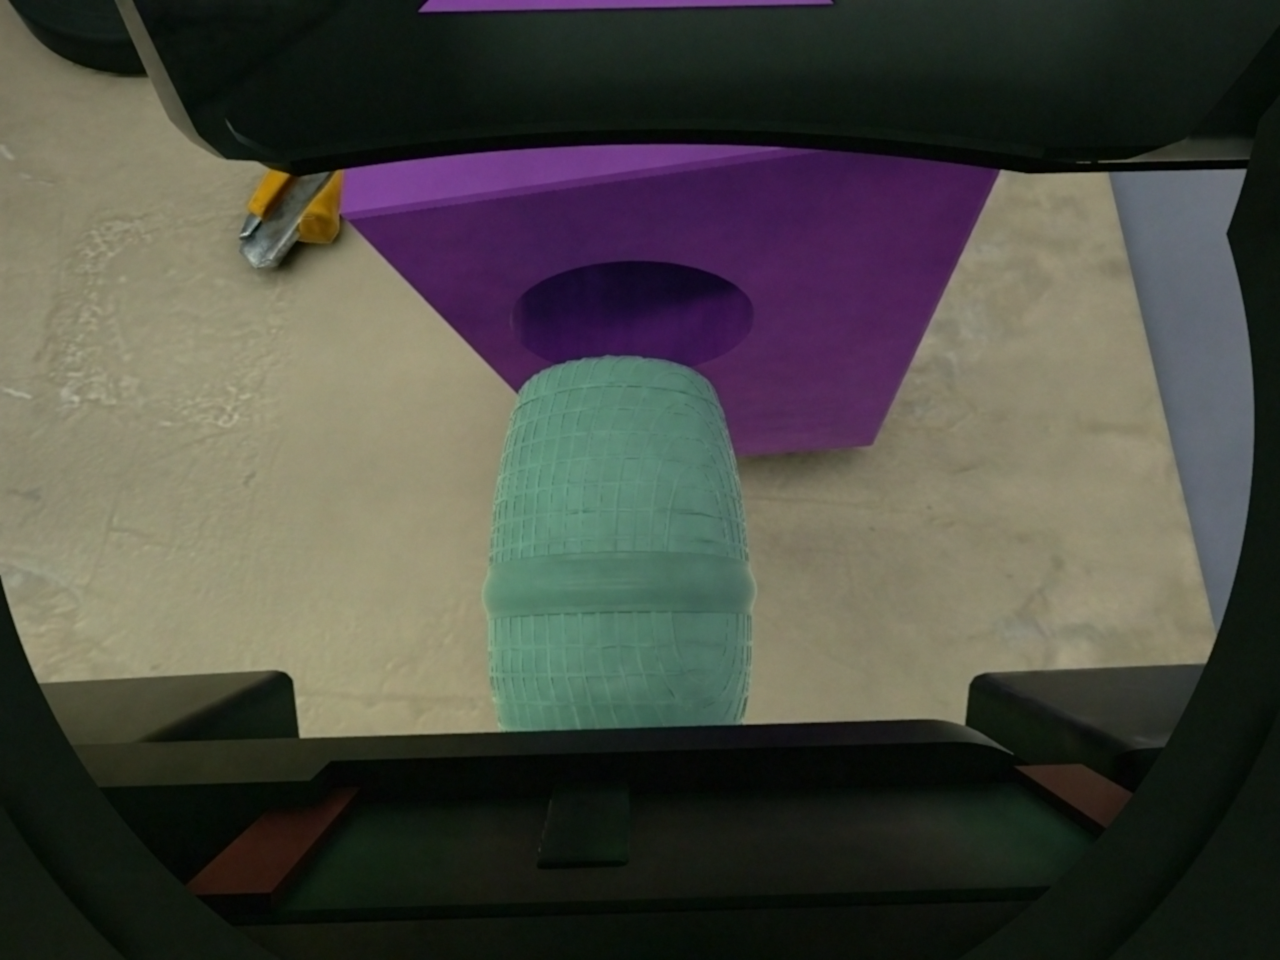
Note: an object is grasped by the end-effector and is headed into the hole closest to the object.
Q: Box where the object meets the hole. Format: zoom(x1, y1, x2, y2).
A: zoom(250, 170, 980, 900)
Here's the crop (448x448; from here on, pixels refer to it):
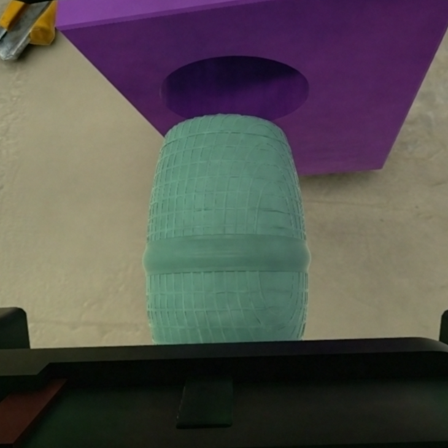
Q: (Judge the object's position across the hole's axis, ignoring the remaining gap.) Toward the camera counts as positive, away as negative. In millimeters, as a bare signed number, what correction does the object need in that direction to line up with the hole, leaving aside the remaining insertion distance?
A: -6.3
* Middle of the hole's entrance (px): (234, 96)
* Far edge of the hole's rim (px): (234, 125)
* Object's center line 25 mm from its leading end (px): (226, 214)
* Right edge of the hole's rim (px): (309, 95)
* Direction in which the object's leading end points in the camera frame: [-0.02, -0.97, 0.24]
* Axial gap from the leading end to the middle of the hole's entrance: 14.9 mm
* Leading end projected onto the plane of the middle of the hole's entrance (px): (224, 87)
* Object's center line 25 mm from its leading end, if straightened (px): (227, 214)
